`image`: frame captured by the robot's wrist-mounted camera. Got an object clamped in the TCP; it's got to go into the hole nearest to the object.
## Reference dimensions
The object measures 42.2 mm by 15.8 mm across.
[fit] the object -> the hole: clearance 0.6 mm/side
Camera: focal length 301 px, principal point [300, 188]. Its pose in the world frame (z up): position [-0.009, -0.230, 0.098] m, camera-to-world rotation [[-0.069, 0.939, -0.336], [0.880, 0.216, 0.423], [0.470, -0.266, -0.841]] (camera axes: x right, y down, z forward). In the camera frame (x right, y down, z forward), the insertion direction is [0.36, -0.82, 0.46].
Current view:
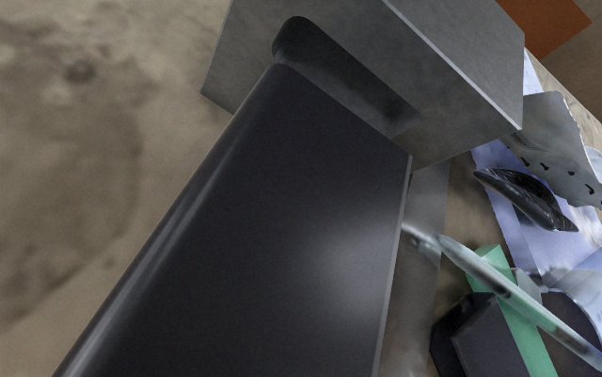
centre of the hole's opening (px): [345, 86]
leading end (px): [330, 127]
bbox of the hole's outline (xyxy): [265, 6, 426, 143]
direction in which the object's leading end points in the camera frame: [0.32, -0.77, 0.56]
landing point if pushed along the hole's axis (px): [343, 96]

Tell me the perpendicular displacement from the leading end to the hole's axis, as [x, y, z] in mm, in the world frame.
[-0.6, -1.7, 3.1]

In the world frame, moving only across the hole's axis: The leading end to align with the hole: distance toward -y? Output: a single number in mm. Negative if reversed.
+1.7

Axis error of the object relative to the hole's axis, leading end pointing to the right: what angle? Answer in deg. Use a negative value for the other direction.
-1

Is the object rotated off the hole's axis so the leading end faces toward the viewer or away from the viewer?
away

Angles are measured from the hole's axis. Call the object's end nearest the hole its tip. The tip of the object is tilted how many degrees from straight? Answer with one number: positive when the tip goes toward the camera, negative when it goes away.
-7°

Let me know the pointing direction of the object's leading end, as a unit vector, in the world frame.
[-0.93, 0.35, -0.11]

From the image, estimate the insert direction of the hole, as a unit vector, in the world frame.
[-0.94, 0.33, 0.00]

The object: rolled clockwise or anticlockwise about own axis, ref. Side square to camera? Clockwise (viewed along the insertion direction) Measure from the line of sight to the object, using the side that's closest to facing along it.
clockwise

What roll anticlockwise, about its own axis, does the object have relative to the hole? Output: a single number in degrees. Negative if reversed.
+3

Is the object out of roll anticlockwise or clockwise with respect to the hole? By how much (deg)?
3° anticlockwise

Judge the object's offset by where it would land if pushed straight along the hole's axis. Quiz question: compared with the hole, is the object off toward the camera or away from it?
Away from it
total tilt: 7°
